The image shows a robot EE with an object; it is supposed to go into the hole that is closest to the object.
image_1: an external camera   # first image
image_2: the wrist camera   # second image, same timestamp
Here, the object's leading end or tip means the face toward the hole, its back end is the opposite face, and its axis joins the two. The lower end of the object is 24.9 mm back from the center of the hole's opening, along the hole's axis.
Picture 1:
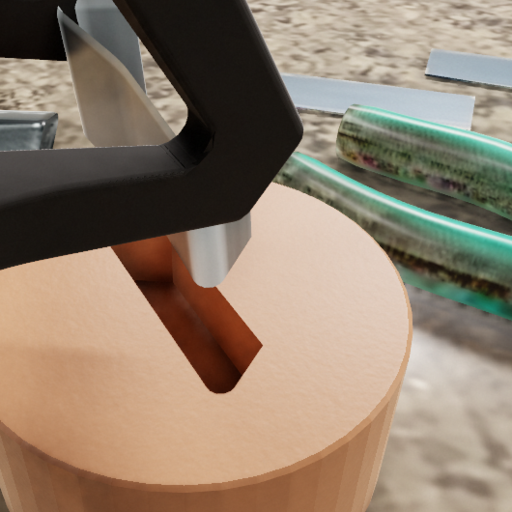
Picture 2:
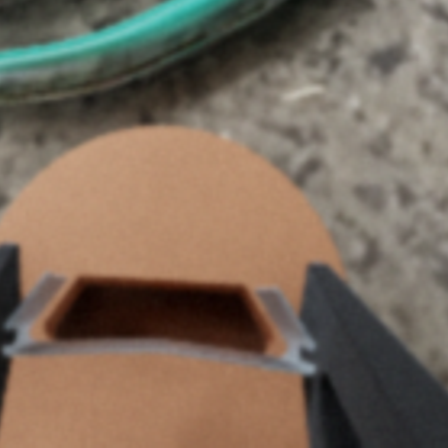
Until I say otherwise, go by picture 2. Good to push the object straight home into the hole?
No. Swing the object's back end 6 deg up in the image, pivoting on its leading end. Shift the object 3 mm up in the image. Then push it straight in.
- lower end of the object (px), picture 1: (165, 187)
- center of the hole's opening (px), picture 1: (182, 293)
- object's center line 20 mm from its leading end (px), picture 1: (149, 77)
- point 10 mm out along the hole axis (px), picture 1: (180, 252)
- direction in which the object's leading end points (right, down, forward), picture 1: [0.11, 0.70, 0.70]
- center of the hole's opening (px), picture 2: (160, 313)
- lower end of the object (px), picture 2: (159, 317)
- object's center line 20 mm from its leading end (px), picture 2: (159, 320)
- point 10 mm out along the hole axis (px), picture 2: (159, 308)
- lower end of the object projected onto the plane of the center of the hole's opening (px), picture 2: (161, 326)
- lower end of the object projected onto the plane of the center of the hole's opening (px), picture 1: (170, 299)
